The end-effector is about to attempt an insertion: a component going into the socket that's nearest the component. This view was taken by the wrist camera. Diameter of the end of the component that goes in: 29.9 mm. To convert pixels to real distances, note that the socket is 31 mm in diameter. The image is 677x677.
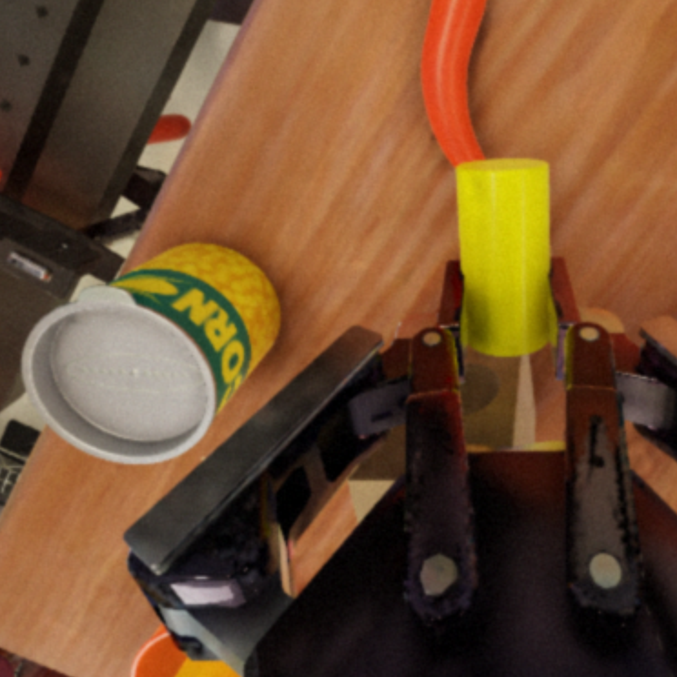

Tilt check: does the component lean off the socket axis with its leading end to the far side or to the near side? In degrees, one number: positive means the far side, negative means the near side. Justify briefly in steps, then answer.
If it were straight, the component would be seen about 59° from end-on
It's seen about 63° from end-on
Its back end leans 63 - 59 = 4° to the far side, so its leading end points to the near side
Answer: -4
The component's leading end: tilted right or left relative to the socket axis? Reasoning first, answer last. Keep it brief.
Leading end at [507, 335]
50 mm back along its center line: [502, 193]
If it were straight, that would be at [490, 196]
The difference has a component of 13.5 px right
At about 3.1 px/mm, that's 13.5 / 3.1 = 4.4 mm
Its back end leans asin(4.4 / 50) = 5° that way, so its leading end points left
Answer: left
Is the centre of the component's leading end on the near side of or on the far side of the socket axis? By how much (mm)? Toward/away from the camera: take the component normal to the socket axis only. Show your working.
Leading end at [507, 335], socket at [458, 388]
Gap along the axis ≈ 21.9 mm
Pushed straight in, it lands at [514, 389]
Its miss has a component of 10.6 px to the near side
Scale that way ≈ 1.75 px/mm
Offset = 10.6 / 1.75 = 6.1 mm
Answer: near side, 6.1 mm
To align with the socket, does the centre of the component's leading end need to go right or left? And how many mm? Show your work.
Leading end at [507, 335], socket at [458, 388]
Gap along the axis ≈ 21.9 mm
Pushed straight in, it lands at [514, 389]
Its miss has a component of 55.8 px right
Scale that way ≈ 2.77 px/mm
Offset = 55.8 / 2.77 = 20.1 mm
Answer: left, 20.1 mm
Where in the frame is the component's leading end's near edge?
[514, 357]
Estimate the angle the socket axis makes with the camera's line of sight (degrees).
54 degrees
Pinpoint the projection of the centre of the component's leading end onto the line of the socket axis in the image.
[449, 335]
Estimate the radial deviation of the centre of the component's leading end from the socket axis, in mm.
21.1 mm
